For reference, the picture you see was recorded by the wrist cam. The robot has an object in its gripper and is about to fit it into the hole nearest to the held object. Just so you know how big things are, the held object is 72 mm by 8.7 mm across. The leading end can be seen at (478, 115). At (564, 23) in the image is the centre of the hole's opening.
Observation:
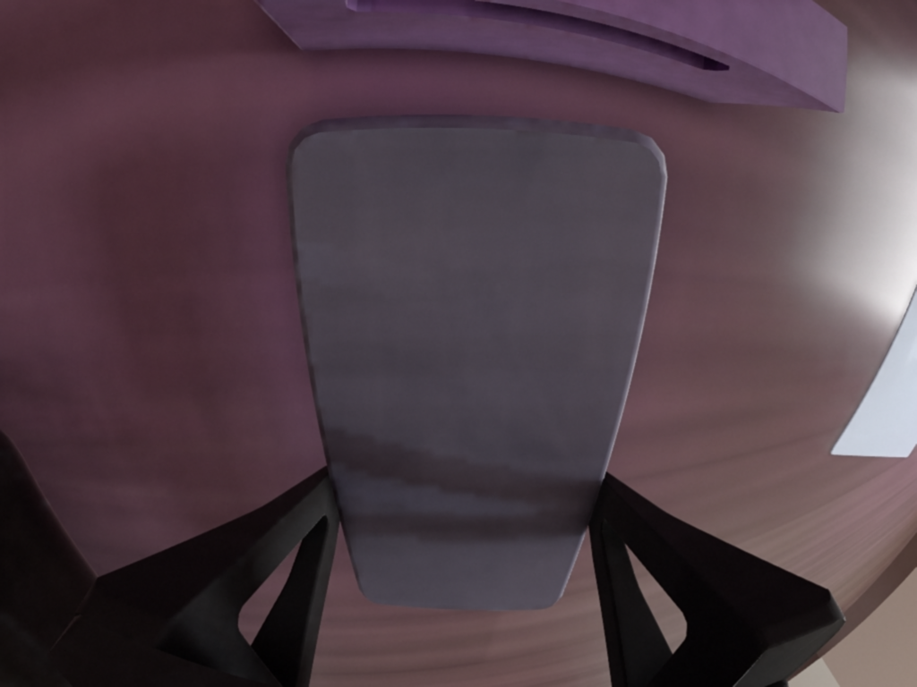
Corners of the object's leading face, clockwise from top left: (297, 121), (657, 133), (644, 132), (310, 122)
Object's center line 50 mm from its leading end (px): (470, 362)
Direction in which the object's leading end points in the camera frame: [0.02, -0.89, -0.45]
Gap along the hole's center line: 0.0186 m
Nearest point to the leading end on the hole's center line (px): (558, 122)
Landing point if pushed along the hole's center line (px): (484, 19)
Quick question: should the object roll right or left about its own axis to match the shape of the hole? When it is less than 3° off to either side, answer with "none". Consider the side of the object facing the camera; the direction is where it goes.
Right
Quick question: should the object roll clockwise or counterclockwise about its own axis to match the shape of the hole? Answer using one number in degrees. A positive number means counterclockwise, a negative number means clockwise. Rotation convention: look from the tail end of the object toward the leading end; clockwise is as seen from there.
-12
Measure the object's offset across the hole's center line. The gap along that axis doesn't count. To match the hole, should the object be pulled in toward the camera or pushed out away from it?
Pulled in
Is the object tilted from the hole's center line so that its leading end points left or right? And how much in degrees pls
Left, 2°
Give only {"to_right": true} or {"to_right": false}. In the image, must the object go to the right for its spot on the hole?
{"to_right": true}
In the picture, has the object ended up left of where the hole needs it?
Yes
